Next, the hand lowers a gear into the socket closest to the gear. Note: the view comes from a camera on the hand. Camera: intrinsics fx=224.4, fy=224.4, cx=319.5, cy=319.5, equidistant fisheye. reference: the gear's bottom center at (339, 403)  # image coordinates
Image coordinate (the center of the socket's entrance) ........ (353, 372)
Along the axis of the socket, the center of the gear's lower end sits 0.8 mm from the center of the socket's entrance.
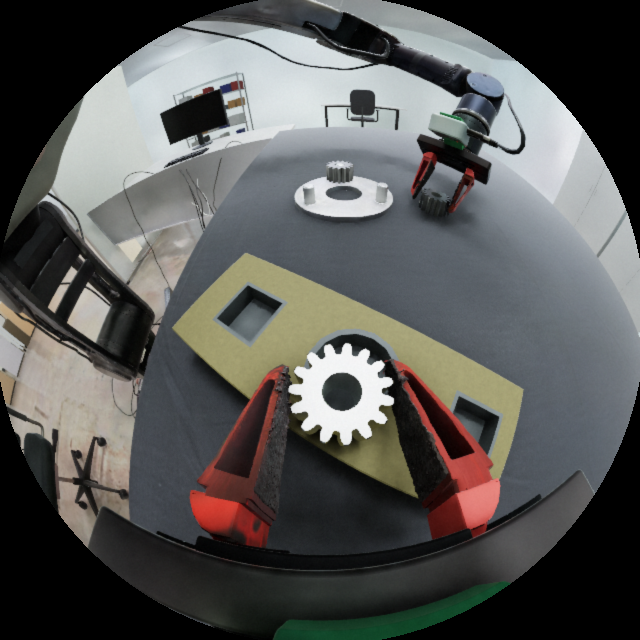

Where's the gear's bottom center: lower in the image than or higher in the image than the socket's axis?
lower

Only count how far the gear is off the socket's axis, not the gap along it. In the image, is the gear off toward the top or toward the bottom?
Bottom

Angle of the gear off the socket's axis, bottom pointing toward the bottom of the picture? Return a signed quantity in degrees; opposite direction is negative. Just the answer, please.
0.2

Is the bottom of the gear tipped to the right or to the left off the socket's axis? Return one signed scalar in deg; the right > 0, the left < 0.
-1.5

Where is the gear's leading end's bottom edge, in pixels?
(339, 446)

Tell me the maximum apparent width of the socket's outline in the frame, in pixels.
85

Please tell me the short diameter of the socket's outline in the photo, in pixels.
80

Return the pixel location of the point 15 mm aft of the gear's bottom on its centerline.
(340, 396)

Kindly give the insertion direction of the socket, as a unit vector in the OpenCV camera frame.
[0.06, 0.53, 0.85]

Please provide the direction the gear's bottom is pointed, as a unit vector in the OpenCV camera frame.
[0.03, 0.53, 0.85]

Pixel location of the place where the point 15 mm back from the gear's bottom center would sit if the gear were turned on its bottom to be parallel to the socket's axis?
(339, 397)

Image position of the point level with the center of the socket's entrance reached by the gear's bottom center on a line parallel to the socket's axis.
(338, 403)
